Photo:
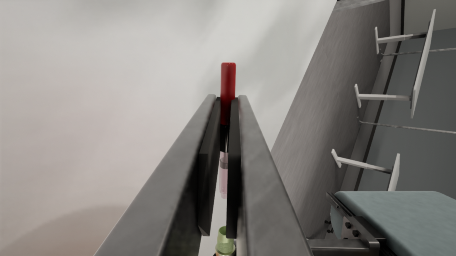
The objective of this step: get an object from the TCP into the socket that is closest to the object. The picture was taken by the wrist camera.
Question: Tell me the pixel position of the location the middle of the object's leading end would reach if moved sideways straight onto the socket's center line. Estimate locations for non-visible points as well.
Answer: (226, 201)
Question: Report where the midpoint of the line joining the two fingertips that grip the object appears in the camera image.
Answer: (226, 124)
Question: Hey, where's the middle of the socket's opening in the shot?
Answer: (225, 230)
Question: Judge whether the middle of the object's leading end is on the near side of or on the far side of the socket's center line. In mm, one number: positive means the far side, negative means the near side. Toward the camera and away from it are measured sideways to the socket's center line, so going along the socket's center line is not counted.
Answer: 6
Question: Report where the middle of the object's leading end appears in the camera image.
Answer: (225, 195)
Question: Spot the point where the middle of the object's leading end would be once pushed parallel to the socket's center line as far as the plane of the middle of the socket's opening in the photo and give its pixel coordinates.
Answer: (224, 223)
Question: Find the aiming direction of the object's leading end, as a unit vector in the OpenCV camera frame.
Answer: [-0.02, 0.93, 0.38]
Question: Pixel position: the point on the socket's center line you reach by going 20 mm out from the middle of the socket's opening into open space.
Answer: (226, 196)
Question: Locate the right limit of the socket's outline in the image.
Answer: (232, 230)
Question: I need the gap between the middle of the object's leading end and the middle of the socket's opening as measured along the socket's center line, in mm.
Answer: 17 mm
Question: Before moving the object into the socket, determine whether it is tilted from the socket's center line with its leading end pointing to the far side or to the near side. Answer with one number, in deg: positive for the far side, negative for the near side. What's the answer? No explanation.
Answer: 13
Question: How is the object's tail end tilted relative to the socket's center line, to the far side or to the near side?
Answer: near side
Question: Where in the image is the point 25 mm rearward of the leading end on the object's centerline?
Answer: (226, 156)
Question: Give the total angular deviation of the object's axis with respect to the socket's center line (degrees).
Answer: 13°
